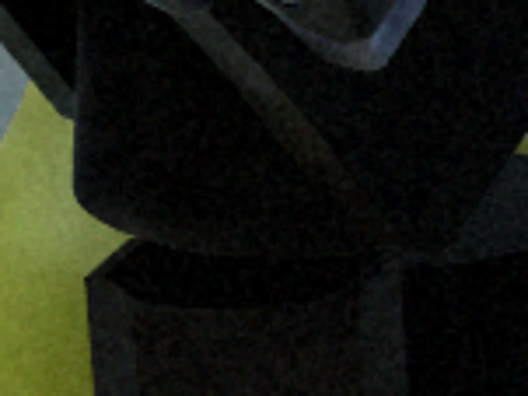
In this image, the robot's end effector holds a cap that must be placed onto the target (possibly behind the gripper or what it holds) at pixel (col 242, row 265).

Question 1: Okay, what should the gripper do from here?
Swing the cap's back end 6° to the left, pivoting on its leading end. Shift the cap 2.0 mm to the left and 3.3 mm away from the viewer. Then guide it straight on.
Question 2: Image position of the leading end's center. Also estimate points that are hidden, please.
(262, 196)
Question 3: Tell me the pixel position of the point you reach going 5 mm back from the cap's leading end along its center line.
(264, 137)
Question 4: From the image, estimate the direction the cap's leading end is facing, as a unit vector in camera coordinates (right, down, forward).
[-0.04, 0.94, 0.33]
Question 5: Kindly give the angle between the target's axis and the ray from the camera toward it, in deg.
72
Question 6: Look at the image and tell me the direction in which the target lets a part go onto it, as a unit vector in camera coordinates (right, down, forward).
[0.08, 0.95, 0.30]
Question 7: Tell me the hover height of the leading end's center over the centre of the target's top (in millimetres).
6.7
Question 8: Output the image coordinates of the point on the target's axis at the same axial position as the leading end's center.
(236, 185)
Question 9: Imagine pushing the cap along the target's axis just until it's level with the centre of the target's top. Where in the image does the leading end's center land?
(267, 276)
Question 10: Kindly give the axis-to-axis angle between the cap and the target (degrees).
7
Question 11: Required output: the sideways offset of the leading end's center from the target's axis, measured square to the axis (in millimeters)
3.8
